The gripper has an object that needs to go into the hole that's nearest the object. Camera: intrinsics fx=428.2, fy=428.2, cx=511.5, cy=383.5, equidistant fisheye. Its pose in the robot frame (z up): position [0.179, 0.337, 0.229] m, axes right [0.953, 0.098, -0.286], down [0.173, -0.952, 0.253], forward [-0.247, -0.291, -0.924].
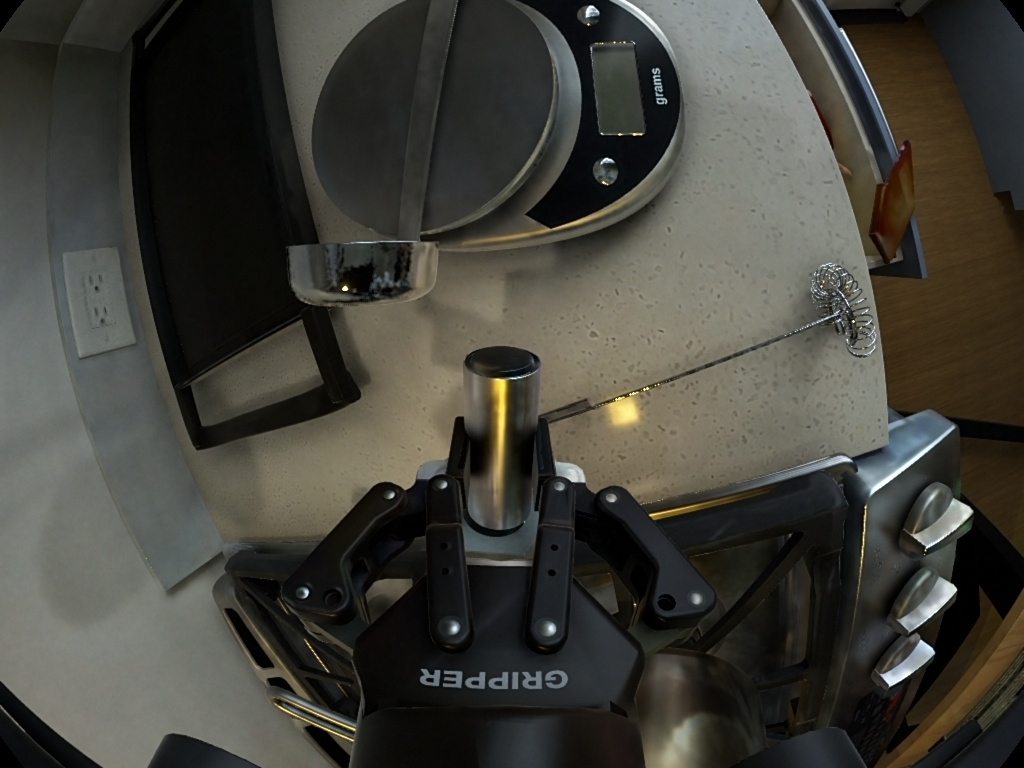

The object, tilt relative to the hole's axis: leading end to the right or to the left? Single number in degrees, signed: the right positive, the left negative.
4
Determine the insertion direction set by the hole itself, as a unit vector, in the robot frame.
[-0.08, -0.96, -0.27]
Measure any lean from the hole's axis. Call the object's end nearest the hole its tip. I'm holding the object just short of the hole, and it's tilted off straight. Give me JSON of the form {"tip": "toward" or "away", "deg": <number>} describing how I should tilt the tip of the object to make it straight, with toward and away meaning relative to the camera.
{"tip": "away", "deg": 5}
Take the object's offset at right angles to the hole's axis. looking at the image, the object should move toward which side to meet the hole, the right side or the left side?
the left side
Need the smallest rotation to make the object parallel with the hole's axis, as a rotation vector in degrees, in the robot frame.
[4, 1, -5]
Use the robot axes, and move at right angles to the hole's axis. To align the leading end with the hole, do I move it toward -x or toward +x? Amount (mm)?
-x, 2.0 mm
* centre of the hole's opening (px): (494, 511)
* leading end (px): (499, 507)
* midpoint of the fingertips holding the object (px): (501, 432)
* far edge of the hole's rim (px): (497, 488)
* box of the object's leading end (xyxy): [467, 486, 530, 530]
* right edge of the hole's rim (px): (526, 514)
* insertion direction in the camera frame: [-0.09, 0.83, 0.55]
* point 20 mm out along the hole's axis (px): (497, 484)
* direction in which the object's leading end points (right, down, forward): [-0.03, 0.88, 0.47]
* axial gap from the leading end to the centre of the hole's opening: 3.8 mm
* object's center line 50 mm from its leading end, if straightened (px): (507, 429)
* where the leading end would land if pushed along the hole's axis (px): (498, 511)
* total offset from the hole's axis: 2.1 mm
